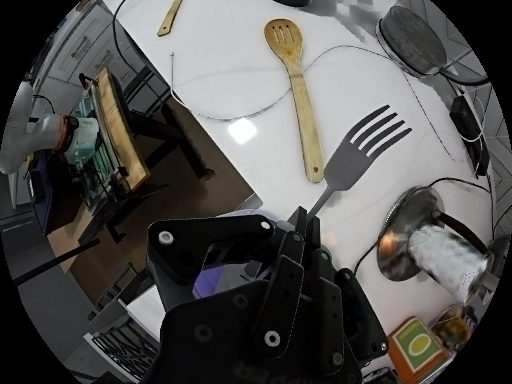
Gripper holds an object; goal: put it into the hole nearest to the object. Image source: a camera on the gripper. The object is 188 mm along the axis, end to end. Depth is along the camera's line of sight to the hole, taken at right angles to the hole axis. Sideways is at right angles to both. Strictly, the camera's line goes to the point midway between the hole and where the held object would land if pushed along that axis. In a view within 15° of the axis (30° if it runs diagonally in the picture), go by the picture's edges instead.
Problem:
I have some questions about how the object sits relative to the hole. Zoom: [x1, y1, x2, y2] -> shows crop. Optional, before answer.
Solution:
[210, 220, 310, 320]
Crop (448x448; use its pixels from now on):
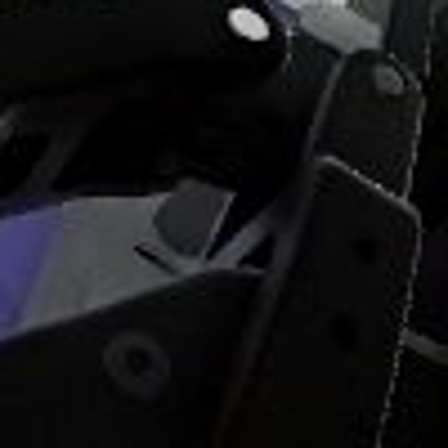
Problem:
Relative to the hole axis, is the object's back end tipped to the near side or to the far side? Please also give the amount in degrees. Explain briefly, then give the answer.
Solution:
If it were straight, the object would be seen about 59° from end-on
It's seen about 37° from end-on
Its back end leans 59 - 37 = 22° to the near side, so its leading end points to the far side
=> near side, 22 deg
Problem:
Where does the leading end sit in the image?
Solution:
(178, 250)
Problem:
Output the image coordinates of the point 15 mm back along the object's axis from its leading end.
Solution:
(207, 223)
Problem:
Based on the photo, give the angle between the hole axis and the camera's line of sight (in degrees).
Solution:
58 deg
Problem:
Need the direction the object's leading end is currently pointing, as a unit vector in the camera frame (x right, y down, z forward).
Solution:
[-0.46, 0.73, 0.50]
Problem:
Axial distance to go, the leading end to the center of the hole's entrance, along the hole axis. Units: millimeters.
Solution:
3.4 mm
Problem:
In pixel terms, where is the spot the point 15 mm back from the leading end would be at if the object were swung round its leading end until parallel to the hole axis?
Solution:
(217, 212)
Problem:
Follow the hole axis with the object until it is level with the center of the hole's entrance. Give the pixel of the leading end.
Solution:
(169, 258)
